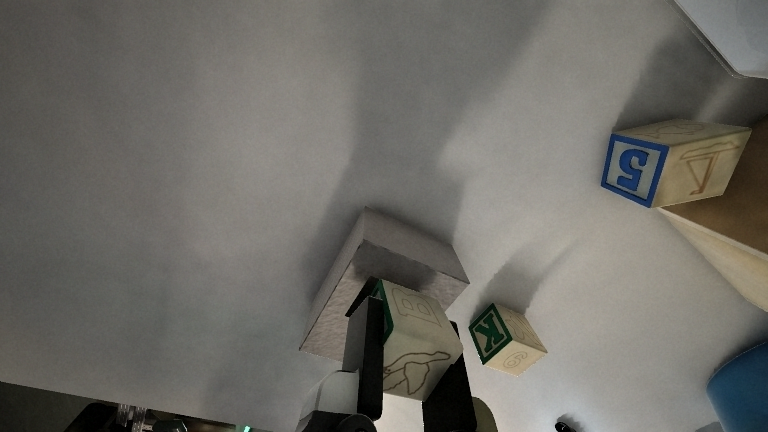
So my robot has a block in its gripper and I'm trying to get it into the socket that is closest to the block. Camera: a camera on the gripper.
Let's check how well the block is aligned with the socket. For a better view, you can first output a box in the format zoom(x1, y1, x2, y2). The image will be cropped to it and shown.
zoom(280, 240, 470, 430)
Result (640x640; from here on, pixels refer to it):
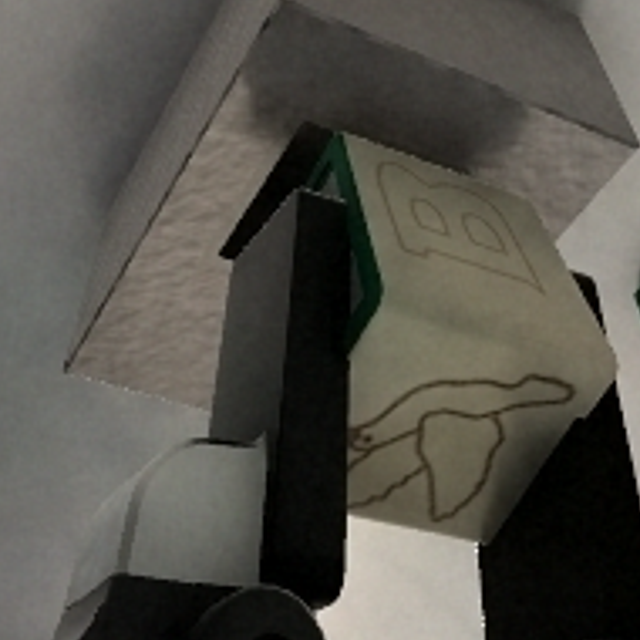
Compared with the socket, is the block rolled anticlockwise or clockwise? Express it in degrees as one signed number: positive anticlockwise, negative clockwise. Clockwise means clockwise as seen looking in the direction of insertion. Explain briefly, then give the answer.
Across its leading end, its midline runs from [287, 212] to [476, 273]
Matched to the socket, that would run from [286, 213] to [477, 272]
So it's rolled about 1° clockwise
Final answer: -1
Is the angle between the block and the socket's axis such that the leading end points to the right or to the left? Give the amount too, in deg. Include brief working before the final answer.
Leading end at [385, 243]
20 mm back along its center line: [419, 361]
If it were straight, that would be at [398, 379]
The difference has a component of 22.4 px to the right
At about 8.44 px/mm, that's 22.4 / 8.44 = 2.7 mm
Its tail end leans asin(2.7 / 20) = 8° that way, so its leading end points to the left
Final answer: Left, 8°
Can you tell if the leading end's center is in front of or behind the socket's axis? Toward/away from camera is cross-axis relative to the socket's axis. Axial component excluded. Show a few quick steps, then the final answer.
Leading end at [385, 243], socket at [351, 223]
Gap along the axis ≈ 10.1 mm
Pushed straight in, it lands at [380, 189]
Its miss has a component of 31.9 px toward the viewer
Scale that way ≈ 4.76 px/mm
Offset = 31.9 / 4.76 = 6.7 mm
Final answer: In front
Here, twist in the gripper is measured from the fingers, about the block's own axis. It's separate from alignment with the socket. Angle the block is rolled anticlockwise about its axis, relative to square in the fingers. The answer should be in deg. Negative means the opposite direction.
-2
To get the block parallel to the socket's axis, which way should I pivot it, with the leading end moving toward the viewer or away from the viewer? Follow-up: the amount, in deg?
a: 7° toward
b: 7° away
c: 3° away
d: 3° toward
a
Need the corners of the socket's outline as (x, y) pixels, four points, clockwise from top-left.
[304, 119], [491, 190], [392, 312], [216, 255]
